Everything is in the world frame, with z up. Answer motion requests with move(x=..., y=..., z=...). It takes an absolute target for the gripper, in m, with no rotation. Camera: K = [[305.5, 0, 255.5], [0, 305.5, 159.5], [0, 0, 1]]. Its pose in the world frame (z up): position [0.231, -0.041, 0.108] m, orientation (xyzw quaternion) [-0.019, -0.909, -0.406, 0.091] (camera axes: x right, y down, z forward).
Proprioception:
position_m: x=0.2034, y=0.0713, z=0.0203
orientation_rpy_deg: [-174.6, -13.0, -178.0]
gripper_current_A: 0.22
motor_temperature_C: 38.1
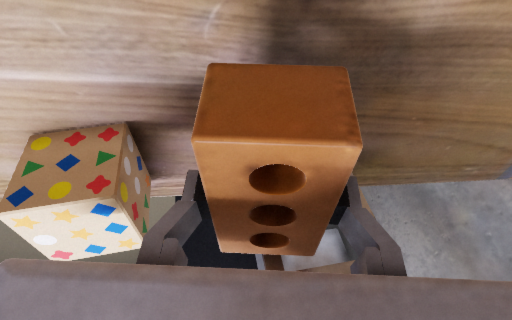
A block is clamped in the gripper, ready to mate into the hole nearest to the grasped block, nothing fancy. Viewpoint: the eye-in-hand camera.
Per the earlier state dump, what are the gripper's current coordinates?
x=0.2034, y=0.0713, z=0.0203
